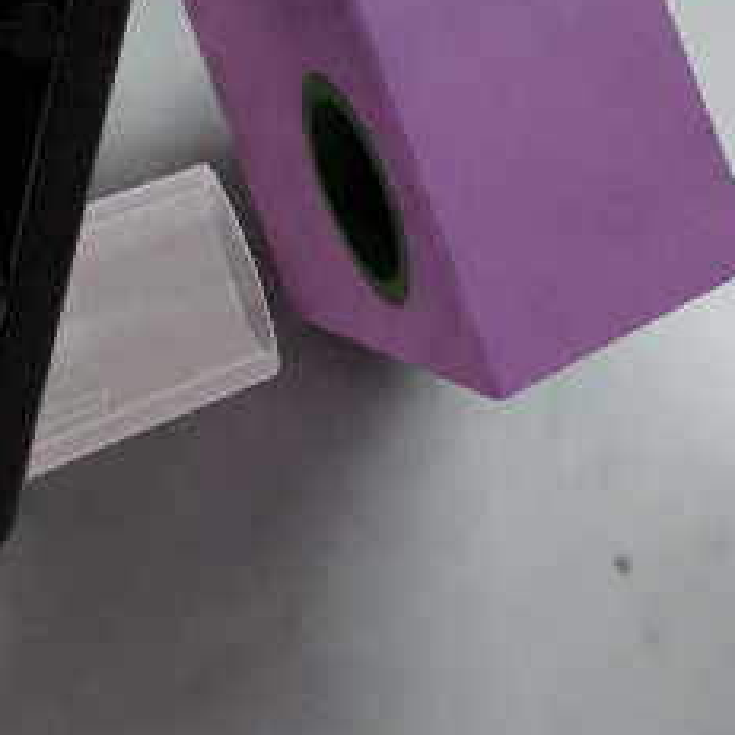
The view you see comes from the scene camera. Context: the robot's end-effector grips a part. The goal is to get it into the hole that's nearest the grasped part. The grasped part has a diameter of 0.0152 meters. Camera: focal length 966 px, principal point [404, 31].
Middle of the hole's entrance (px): [351, 189]
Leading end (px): [238, 267]
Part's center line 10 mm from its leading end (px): [94, 323]
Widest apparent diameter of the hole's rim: 199 px
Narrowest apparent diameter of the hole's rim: 54 px
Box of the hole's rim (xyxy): [310, 96, 398, 283]
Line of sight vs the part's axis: 83 deg
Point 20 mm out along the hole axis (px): [112, 286]
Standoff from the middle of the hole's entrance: 12.0 mm
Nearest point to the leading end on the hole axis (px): [213, 245]
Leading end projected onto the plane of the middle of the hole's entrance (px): [391, 204]
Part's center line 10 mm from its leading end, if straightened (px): [95, 327]

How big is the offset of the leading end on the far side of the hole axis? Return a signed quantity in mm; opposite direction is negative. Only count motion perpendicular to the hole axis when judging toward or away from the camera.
-8.6

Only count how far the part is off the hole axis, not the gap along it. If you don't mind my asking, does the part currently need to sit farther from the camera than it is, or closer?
farther
